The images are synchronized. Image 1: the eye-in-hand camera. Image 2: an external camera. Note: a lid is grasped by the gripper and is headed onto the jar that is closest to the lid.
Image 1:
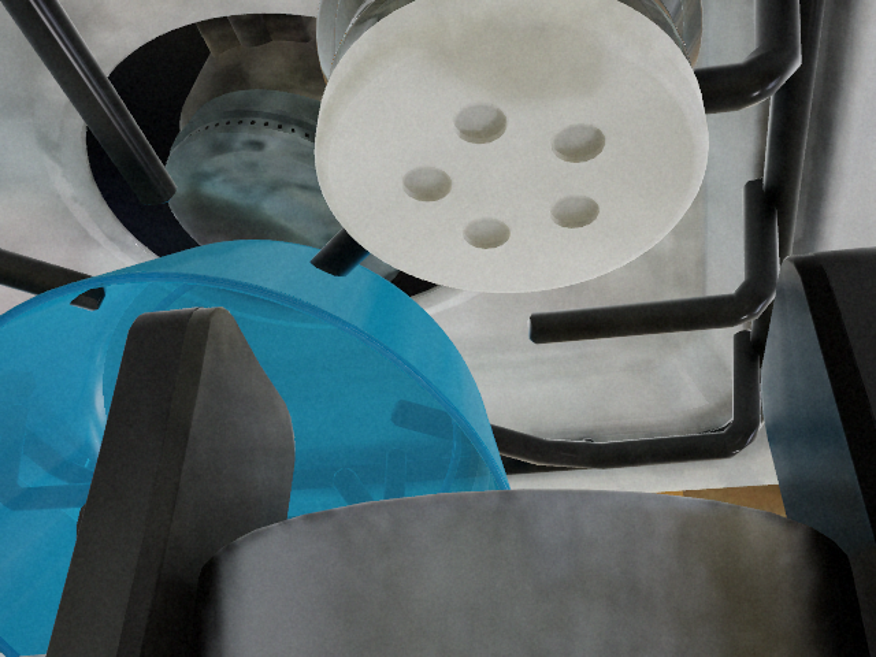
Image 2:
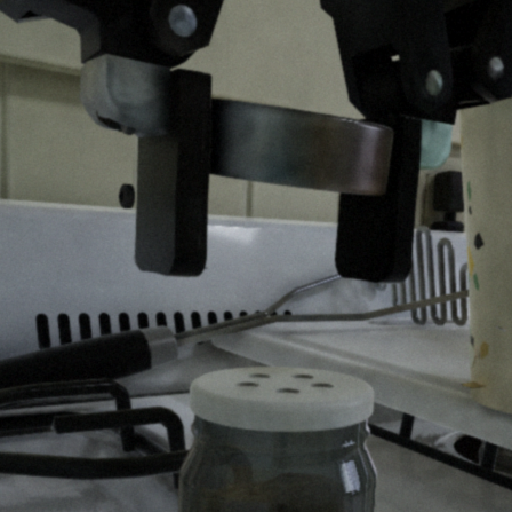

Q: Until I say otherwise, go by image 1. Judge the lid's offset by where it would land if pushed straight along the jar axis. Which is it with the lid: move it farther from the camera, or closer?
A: Move it farther from the camera, 4 mm.

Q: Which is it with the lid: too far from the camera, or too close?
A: Too close to the camera, 4 mm.

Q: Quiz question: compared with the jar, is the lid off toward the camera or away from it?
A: Toward it

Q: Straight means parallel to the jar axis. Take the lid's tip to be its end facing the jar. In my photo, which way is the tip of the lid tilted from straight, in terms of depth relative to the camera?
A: Toward the camera
